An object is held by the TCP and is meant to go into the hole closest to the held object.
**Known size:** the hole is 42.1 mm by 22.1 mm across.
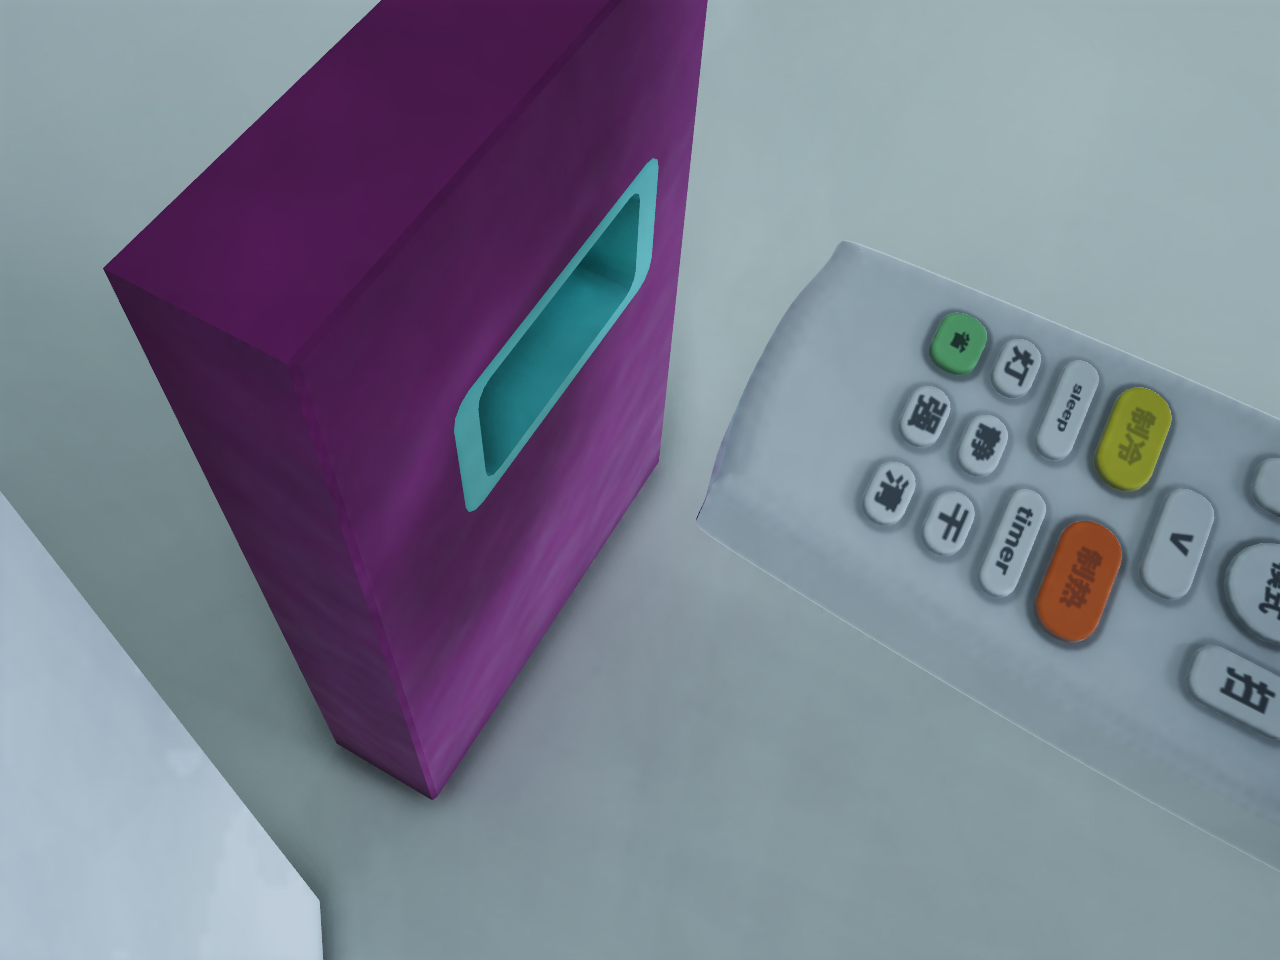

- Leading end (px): (752, 374)
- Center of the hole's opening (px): (564, 334)
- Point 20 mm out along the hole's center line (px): (689, 394)
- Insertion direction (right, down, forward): [-0.87, -0.44, 0.22]
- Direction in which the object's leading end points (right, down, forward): [-0.89, -0.46, 0.07]
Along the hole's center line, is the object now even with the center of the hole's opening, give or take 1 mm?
No
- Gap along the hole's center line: 28.8 mm
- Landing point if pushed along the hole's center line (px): (558, 282)
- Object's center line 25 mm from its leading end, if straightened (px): (934, 461)
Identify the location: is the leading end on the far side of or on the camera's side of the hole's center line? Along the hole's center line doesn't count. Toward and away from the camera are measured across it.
Camera's side
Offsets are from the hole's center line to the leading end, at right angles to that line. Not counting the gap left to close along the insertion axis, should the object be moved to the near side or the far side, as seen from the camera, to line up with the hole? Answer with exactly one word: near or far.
far
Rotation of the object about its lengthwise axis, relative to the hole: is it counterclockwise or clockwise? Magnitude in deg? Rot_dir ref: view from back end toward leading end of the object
7.5° counterclockwise
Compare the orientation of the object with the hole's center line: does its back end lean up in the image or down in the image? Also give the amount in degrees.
1.2° down
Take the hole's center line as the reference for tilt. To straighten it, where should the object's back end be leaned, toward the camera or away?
It should be leaned toward the camera.
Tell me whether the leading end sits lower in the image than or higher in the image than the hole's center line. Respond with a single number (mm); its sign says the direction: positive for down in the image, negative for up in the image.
-6.0
